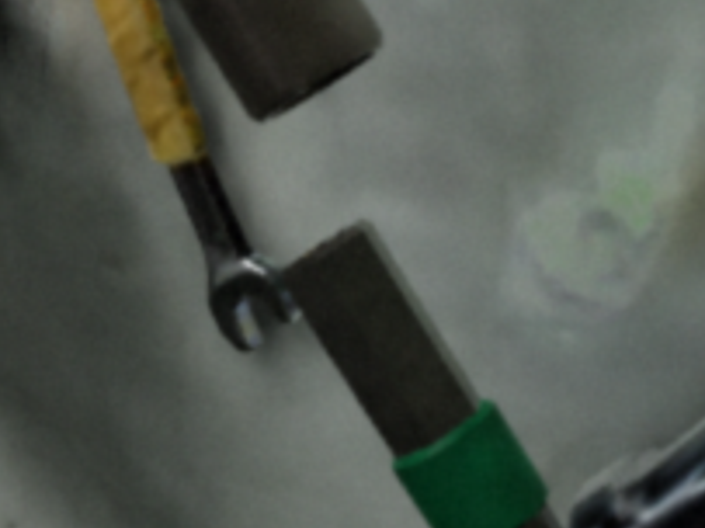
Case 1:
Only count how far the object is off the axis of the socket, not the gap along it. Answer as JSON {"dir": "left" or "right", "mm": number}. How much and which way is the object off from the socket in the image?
{"dir": "left", "mm": 6.8}

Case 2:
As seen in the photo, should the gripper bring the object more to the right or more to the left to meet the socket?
It should bring it more to the right.

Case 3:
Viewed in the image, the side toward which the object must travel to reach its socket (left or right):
Right
